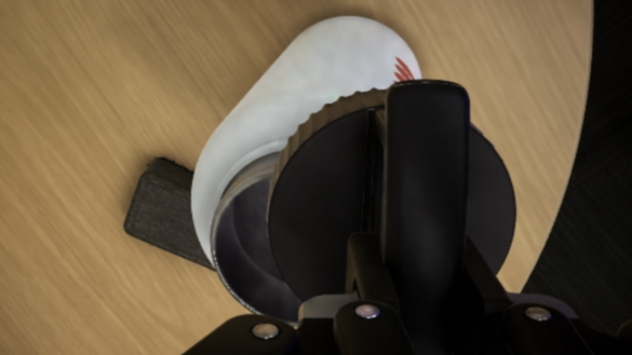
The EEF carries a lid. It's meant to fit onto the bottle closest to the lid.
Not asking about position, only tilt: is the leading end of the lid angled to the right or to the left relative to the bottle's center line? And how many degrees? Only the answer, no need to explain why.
Left, 9 degrees

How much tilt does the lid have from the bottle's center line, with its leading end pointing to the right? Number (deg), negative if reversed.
-9

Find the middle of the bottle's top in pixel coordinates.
(295, 252)

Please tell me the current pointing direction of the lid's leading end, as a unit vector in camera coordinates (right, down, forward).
[0.00, -0.35, 0.93]

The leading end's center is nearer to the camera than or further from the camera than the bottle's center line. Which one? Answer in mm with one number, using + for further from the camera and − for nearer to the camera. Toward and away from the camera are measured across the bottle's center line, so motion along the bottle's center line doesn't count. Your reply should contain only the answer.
-27

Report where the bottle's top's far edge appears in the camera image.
(280, 326)

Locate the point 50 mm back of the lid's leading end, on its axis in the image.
(409, 275)

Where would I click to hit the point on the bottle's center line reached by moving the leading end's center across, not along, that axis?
(292, 260)

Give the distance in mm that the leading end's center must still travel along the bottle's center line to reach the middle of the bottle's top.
6 mm

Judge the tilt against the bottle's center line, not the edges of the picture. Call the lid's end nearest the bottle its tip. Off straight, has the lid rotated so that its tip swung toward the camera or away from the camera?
Away from the camera

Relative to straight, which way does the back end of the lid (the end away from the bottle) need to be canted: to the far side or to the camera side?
Far side

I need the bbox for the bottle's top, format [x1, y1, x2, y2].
[209, 171, 383, 327]

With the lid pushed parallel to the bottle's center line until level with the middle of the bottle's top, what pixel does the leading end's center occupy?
(382, 191)

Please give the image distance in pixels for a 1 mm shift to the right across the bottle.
3.1

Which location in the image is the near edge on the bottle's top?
(311, 171)

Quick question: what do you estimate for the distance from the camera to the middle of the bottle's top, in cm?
23.1 cm

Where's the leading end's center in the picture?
(381, 198)

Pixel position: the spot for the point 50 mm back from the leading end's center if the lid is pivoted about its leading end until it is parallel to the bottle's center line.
(374, 277)

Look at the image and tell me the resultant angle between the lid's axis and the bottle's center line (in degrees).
9 degrees
